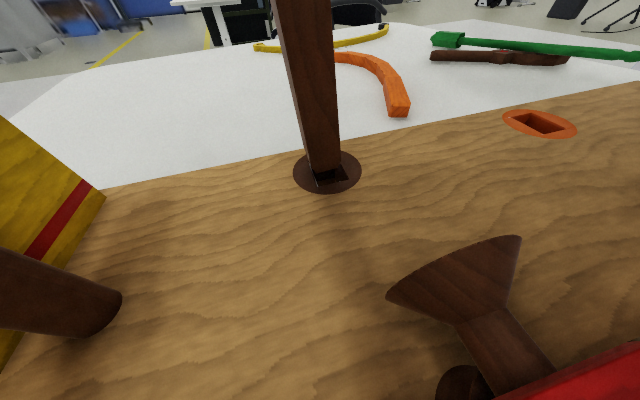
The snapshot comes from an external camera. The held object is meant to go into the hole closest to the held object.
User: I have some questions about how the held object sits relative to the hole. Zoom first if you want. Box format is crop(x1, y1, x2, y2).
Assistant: crop(250, 0, 560, 310)
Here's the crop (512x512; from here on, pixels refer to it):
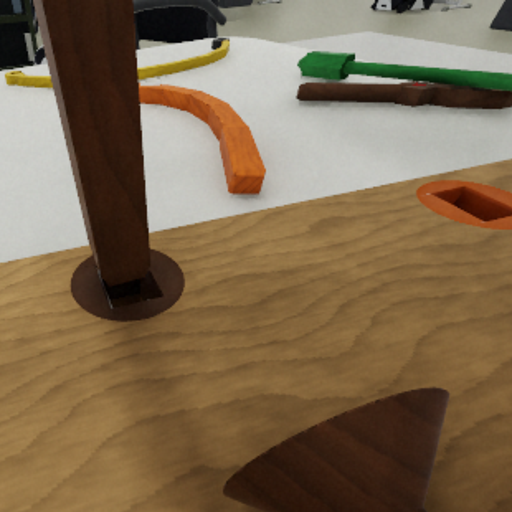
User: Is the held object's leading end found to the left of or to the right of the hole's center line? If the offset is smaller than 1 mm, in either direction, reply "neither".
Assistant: Left
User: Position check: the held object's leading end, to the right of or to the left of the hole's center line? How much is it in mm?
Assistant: Left, 1 mm
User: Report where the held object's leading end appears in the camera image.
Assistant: (119, 266)
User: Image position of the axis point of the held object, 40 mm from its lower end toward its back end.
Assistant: (86, 48)
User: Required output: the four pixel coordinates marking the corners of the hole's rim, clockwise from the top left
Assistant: (96, 265), (140, 256), (160, 295), (111, 306)
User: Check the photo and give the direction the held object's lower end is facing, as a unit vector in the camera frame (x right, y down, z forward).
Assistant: [0.13, 0.65, 0.75]
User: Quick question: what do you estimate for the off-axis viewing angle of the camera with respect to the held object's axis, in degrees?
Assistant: 52°
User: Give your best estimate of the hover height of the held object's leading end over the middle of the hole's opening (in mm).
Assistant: 4 mm
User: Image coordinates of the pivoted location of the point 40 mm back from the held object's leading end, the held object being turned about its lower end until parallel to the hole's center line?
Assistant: (107, 46)
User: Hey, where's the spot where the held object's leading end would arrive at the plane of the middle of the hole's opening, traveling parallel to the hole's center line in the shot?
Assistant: (120, 279)
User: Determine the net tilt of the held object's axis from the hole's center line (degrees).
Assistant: 4°
